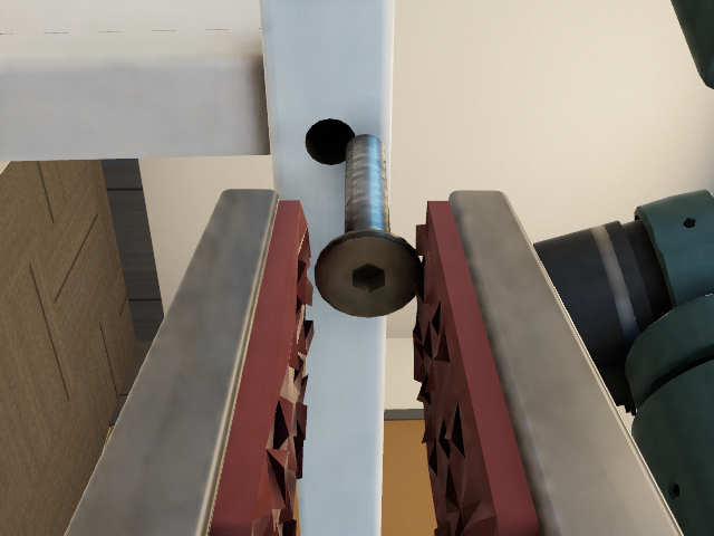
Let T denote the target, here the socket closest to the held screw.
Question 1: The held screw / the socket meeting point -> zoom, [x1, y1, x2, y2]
[260, 60, 490, 290]
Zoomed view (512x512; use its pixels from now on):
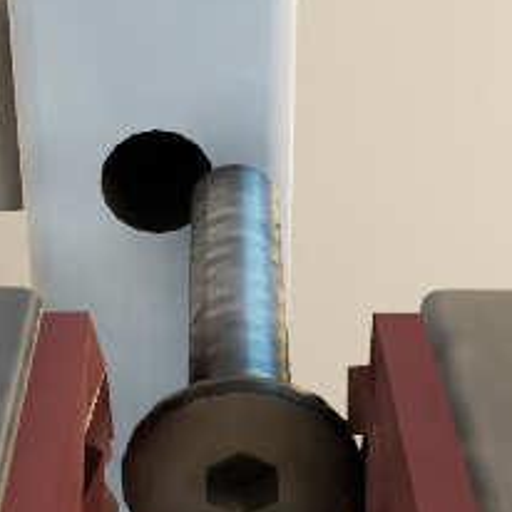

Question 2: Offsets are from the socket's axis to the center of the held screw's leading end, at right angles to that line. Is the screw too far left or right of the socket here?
right

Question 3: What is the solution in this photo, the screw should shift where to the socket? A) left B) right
A
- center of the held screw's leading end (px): (234,198)
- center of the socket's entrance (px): (157,182)
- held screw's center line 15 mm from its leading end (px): (238,347)
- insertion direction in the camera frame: [-0.03, -0.60, 0.80]
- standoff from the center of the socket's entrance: 2.6 mm
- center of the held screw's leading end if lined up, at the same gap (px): (157,204)
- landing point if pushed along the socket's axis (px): (232,176)
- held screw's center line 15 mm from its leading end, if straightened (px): (247,346)
